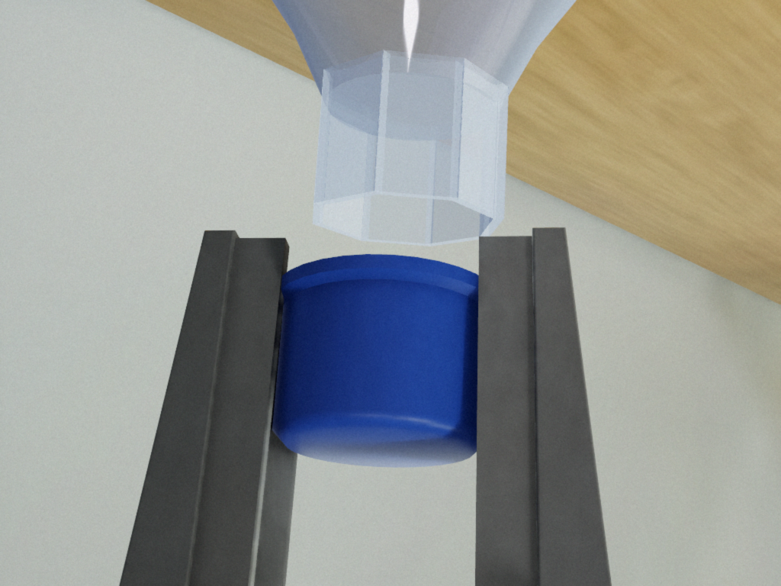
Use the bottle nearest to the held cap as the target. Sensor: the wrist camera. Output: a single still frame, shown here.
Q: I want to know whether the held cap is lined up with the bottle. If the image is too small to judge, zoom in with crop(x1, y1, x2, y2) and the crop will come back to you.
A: crop(170, 90, 620, 540)
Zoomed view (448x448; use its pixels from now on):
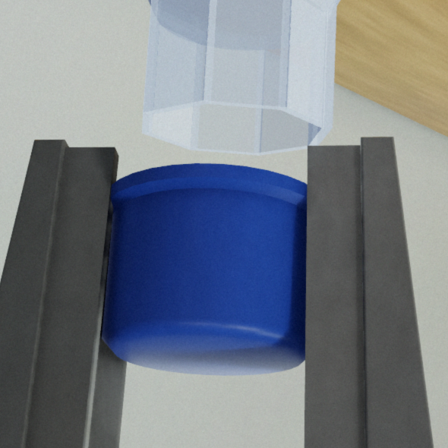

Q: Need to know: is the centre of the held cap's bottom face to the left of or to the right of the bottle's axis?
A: Left

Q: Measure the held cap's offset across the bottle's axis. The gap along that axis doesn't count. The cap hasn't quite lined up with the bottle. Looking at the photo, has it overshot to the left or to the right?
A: It has overshot to the left.

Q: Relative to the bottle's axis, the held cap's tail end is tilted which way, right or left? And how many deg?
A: Right, 1°

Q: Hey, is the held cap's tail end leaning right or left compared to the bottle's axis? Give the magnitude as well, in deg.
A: Right, 1°

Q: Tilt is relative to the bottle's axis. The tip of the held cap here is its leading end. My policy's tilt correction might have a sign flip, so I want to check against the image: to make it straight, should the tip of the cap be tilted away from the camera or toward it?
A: The tip should be tilted toward the camera.

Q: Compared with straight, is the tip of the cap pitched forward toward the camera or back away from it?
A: The tip is pitched back away from the camera.

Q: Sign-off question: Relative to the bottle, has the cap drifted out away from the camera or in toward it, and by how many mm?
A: Out away from the camera, 11.9 mm

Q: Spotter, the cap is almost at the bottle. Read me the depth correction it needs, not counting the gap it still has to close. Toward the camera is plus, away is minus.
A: +11.9 mm

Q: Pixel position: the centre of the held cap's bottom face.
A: (215, 207)

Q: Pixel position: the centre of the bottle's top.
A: (233, 130)

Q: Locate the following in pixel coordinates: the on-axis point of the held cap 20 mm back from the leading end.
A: (209, 337)

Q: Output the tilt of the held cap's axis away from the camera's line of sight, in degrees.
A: 69°

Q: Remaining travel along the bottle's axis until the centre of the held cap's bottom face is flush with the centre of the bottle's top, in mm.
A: 8.9 mm

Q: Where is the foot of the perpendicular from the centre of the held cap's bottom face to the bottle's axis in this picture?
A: (229, 192)

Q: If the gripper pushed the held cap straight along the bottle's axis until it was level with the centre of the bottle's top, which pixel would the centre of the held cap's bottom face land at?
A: (219, 151)

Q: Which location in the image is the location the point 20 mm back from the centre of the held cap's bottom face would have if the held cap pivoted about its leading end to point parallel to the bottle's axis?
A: (207, 340)
